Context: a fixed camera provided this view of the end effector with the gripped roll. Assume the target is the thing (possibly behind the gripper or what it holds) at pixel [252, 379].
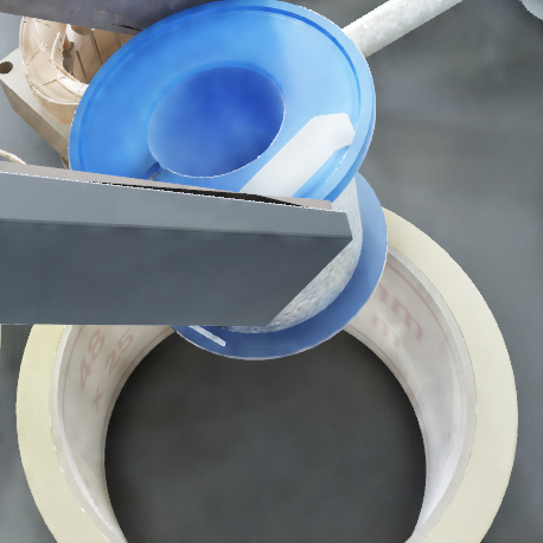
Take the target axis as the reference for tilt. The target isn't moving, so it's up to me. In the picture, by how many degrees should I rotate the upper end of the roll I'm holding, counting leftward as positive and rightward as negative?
-8°

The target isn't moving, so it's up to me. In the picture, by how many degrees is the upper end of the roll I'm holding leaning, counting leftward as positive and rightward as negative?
8°

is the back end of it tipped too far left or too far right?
left

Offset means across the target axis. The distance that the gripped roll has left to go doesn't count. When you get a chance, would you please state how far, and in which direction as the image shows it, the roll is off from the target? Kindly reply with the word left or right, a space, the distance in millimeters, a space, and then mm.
right 4.2 mm

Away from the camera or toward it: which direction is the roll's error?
Away from the camera.

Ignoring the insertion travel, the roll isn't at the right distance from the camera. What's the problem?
It's too far from the camera.
